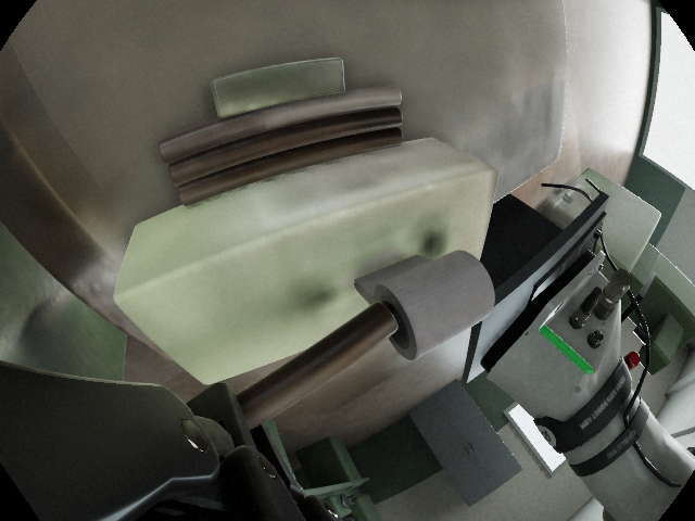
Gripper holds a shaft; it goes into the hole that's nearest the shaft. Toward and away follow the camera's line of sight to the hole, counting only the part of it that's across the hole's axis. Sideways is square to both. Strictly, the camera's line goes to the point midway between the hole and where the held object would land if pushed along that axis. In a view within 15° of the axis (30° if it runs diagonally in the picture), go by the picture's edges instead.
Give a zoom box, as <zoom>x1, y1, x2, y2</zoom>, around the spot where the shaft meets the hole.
<zoom>290, 210, 460, 380</zoom>
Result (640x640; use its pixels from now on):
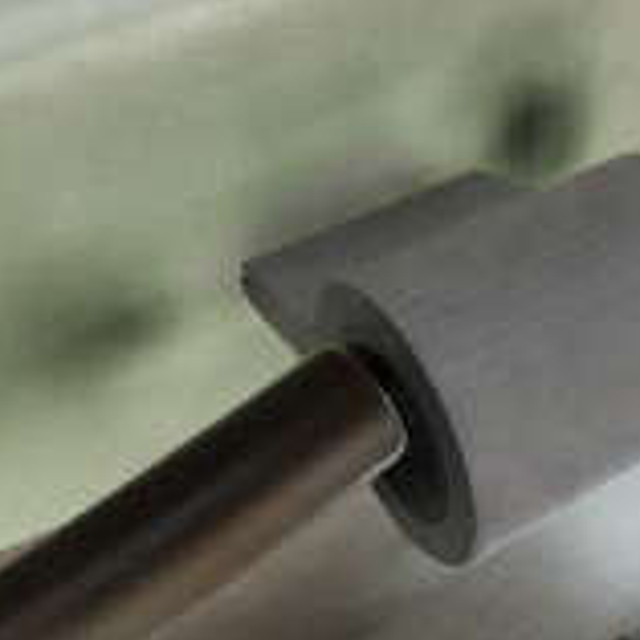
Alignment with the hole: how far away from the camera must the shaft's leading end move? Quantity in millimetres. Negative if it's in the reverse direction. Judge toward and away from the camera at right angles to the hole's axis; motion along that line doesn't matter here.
7
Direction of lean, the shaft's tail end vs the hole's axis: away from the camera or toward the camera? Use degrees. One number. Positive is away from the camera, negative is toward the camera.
0
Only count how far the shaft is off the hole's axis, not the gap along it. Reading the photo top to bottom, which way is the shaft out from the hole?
Toward the top
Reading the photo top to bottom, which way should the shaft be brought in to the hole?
Toward the bottom
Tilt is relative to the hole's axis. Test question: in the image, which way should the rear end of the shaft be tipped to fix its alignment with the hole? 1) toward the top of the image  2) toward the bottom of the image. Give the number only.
1
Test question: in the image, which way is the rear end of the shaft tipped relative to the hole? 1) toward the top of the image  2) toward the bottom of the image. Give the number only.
2
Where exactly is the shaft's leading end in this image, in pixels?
(365, 397)
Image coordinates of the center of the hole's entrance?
(389, 426)
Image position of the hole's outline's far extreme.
(363, 437)
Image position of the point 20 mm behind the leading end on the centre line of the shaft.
(181, 530)
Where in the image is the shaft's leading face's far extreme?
(347, 406)
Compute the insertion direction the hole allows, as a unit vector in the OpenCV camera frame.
[0.91, -0.34, 0.26]
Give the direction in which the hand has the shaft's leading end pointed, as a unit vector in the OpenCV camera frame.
[0.80, -0.51, 0.30]
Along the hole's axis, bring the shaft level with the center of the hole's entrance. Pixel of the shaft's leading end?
(396, 382)
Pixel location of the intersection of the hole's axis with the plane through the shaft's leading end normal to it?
(359, 440)
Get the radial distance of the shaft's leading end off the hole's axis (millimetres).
8
